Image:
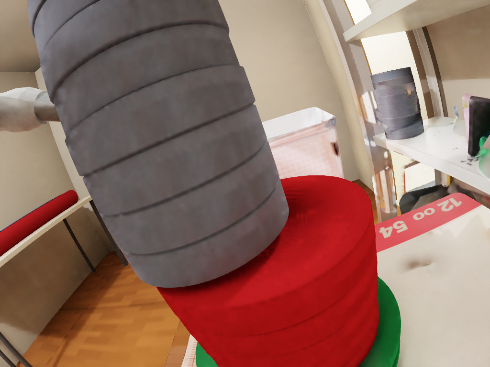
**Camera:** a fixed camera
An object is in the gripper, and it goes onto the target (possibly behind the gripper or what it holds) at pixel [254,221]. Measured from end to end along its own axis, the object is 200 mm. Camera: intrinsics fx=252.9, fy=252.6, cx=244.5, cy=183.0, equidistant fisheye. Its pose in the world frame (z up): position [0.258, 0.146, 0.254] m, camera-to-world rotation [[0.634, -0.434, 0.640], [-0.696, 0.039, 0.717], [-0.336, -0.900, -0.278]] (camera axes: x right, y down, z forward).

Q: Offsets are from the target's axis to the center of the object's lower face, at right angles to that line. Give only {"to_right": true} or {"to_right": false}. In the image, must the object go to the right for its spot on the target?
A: {"to_right": true}
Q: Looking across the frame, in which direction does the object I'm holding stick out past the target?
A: To the left.
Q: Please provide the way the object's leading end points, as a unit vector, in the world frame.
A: [0.02, 0.02, -1.00]
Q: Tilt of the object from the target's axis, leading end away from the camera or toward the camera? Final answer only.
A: away
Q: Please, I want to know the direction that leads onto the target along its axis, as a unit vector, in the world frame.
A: [0.00, 0.00, -1.00]
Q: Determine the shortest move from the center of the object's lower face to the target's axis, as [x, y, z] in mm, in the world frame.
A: [28.1, -20.5, 0.0]
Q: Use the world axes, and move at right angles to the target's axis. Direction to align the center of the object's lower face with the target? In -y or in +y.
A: -y
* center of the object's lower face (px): [208, 231]
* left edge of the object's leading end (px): [136, 259]
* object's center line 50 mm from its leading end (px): [180, 169]
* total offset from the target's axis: 35 mm
